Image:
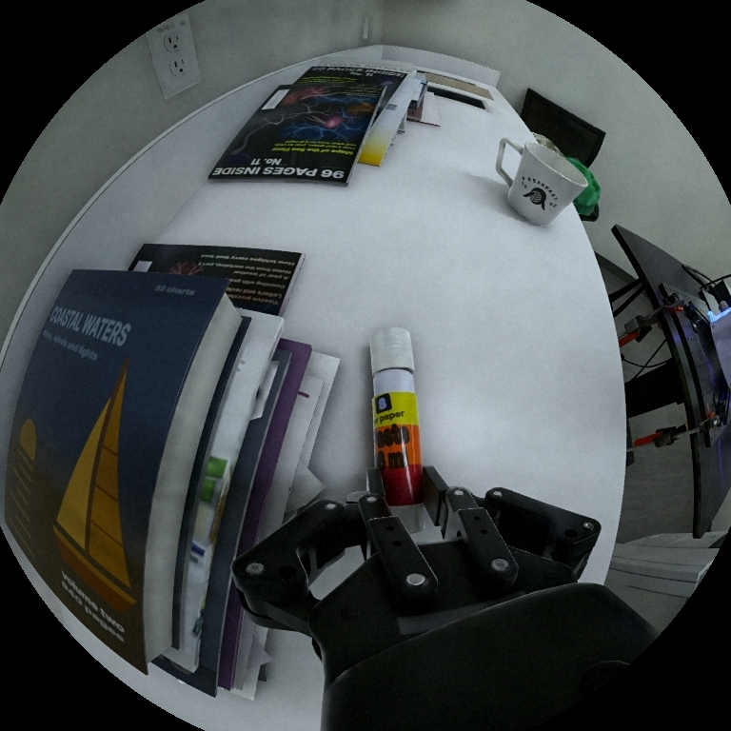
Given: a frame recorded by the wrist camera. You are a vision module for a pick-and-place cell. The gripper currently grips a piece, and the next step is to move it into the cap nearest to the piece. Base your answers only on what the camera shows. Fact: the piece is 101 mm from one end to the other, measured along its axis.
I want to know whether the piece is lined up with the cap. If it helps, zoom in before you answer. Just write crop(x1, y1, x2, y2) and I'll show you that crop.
crop(290, 350, 520, 580)
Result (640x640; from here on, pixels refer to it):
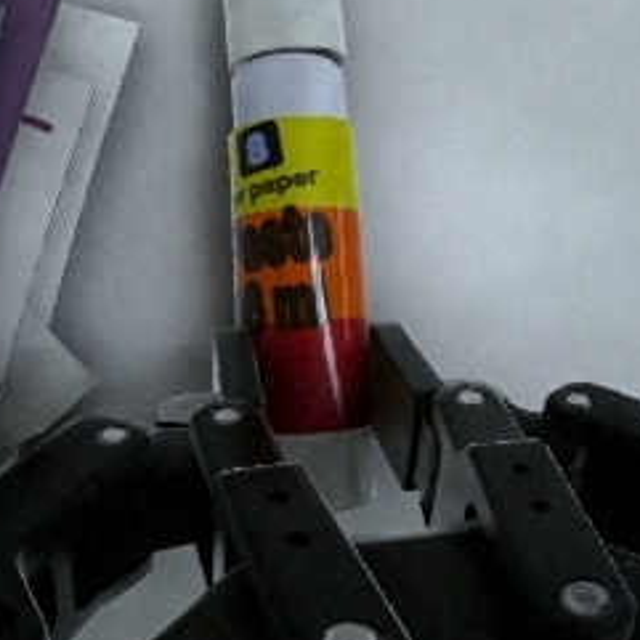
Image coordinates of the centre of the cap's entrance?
[288, 66]
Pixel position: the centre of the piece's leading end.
[286, 70]
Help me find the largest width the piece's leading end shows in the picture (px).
101 px
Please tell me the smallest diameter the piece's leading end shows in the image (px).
35 px
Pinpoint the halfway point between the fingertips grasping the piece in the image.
[303, 365]
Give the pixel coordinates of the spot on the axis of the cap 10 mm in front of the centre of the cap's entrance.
[292, 106]
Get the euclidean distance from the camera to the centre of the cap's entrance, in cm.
18.8 cm
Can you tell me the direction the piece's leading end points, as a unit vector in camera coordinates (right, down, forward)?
[-0.03, -0.92, 0.39]
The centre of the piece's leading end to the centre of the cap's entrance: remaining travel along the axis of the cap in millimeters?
1.3 mm
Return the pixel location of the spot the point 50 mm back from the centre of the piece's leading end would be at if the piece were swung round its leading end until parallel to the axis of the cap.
[305, 278]
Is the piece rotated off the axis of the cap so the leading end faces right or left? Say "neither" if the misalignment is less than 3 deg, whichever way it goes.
neither
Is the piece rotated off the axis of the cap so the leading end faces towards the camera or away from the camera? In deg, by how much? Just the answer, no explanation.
Away, 3 deg
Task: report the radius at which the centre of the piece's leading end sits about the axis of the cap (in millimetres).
1.6 mm
